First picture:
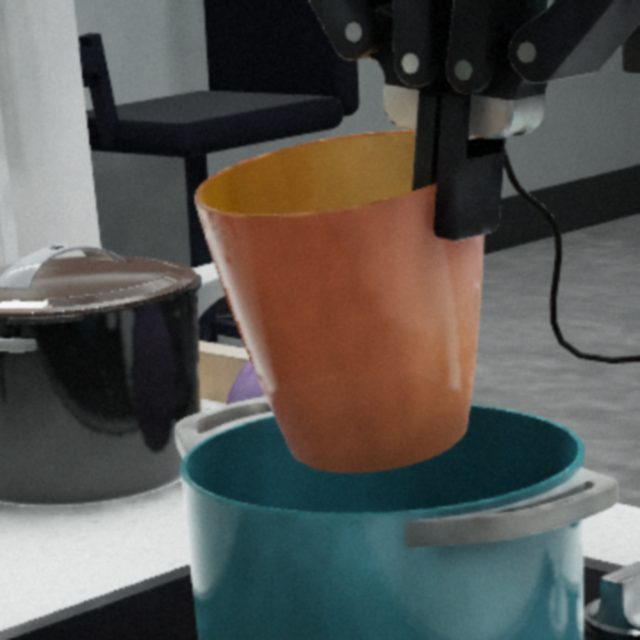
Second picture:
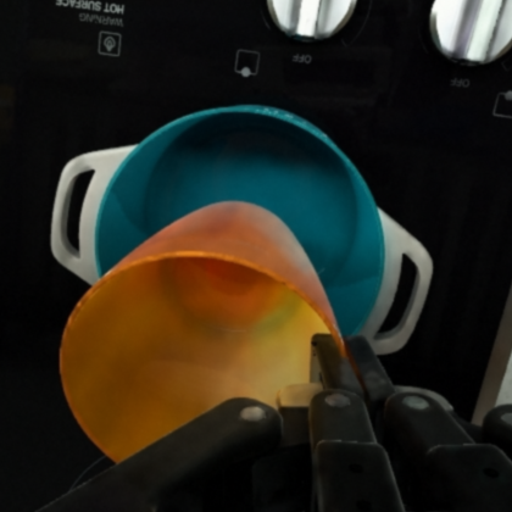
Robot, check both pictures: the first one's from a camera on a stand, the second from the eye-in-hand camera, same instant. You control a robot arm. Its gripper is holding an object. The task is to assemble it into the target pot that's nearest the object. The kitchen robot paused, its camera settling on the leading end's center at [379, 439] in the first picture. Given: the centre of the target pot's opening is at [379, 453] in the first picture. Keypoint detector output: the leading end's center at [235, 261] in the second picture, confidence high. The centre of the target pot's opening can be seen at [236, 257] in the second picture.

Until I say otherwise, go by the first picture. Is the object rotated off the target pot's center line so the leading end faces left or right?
Right
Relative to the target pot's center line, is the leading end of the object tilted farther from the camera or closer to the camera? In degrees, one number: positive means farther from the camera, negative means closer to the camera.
6
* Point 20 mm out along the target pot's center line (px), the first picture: [376, 385]
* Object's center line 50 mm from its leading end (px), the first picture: [352, 272]
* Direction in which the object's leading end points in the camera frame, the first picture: [0.20, 0.92, 0.33]
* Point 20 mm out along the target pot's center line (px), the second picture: [231, 273]
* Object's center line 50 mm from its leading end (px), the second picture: [216, 330]
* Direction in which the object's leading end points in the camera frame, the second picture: [0.14, -0.41, 0.90]
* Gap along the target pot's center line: 4.4 mm
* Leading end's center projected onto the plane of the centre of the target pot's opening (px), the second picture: [236, 258]
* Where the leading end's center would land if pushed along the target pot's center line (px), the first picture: [379, 454]
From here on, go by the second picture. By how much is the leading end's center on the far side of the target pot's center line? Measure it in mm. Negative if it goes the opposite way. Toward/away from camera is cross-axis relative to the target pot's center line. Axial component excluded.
0.4
